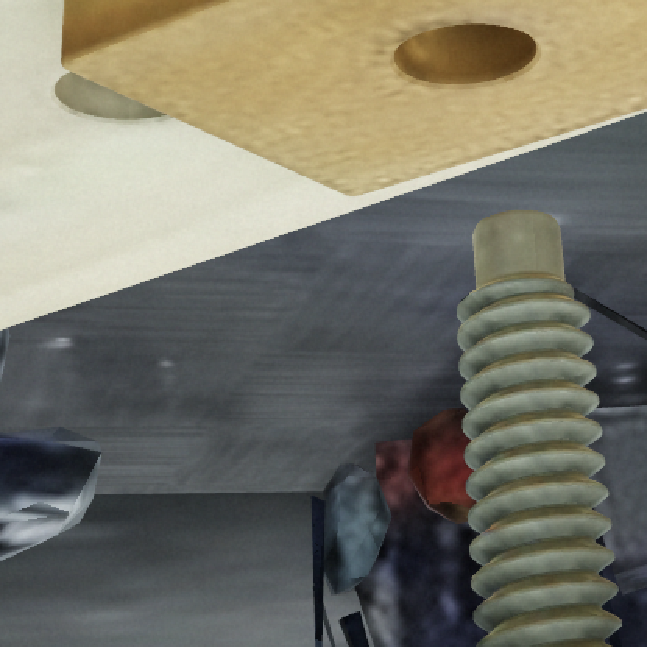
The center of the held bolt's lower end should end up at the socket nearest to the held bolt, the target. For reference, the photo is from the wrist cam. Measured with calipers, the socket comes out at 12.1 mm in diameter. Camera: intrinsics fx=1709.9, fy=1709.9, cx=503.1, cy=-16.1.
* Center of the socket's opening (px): (465, 57)
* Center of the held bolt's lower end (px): (515, 225)
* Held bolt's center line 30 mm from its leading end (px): (545, 592)
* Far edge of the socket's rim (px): (469, 87)
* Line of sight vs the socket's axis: 64.8 degrees
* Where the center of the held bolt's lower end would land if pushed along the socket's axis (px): (503, 83)
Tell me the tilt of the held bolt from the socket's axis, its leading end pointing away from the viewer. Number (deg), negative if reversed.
4.4
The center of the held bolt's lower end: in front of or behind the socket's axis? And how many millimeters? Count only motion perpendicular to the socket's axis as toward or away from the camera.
Behind, 5.9 mm
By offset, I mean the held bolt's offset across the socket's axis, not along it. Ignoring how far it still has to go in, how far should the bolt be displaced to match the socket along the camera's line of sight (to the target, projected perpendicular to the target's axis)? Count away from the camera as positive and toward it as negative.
-5.9 mm
